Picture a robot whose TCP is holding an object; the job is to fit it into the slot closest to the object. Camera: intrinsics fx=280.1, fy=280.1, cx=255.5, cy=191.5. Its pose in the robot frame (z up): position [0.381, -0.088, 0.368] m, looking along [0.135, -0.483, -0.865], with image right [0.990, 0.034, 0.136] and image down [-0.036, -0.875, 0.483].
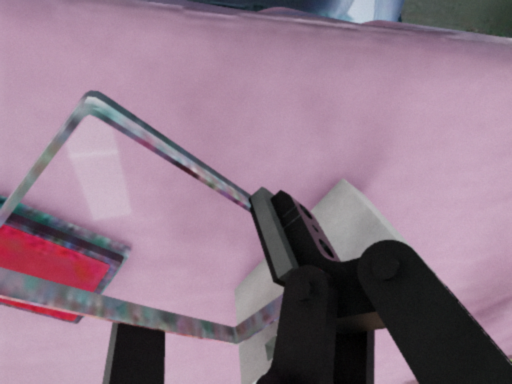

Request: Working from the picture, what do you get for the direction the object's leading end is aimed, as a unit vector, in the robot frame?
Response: [0.68, -0.70, -0.20]

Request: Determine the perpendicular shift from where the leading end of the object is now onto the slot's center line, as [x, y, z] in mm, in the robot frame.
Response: [1.0, 1.3, 2.8]

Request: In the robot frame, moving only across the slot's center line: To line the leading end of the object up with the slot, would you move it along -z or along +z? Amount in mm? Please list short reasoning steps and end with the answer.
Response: Move down in the image ≈ 0.5 mm, along [-0.46, -0.63, 0.63]
Move farther from the camera ≈ -3.2 mm, along [-0.37, -0.51, -0.78]
z: 0.5 × 0.63 + -3.2 × -0.78 = 2.8 mm
Final answer: +z, 2.8 mm

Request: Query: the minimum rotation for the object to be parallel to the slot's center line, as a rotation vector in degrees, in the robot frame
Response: [-7, -10, 9]

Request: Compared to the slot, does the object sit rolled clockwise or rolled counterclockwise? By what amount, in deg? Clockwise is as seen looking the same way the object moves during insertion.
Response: clockwise, 1 degree

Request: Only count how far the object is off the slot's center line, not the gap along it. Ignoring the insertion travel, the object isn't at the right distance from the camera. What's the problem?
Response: It's too far from the camera.

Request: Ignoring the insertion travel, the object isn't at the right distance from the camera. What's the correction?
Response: Bring it closer to the camera.

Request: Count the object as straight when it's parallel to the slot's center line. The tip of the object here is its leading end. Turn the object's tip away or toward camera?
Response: toward

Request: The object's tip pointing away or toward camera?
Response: away
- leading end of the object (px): (286, 303)
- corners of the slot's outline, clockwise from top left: (264, 344), (357, 263), (366, 279), (267, 362)
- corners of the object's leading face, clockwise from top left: (234, 329), (338, 257), (348, 272), (238, 346)
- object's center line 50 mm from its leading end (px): (222, 275)
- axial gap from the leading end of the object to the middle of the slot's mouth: 15.6 mm
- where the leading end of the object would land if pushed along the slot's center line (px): (306, 312)
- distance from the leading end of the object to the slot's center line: 3.2 mm
